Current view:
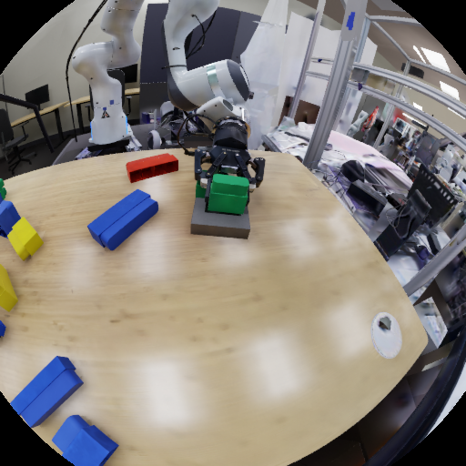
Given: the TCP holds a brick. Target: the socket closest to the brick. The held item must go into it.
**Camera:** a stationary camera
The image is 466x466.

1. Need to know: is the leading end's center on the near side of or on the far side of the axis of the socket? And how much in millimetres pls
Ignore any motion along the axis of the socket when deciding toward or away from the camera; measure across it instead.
Hard to tell from this view: probably between 3.0 mm to the near side and 10.0 mm to the far side. I'd look again from closer, or from another side.

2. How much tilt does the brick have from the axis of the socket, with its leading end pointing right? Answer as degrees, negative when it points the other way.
-1
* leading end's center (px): [225, 206]
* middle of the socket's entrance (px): [223, 208]
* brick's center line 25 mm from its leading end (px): [227, 195]
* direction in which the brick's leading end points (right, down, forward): [-0.17, 0.68, 0.71]
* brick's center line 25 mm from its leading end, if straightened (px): [227, 195]
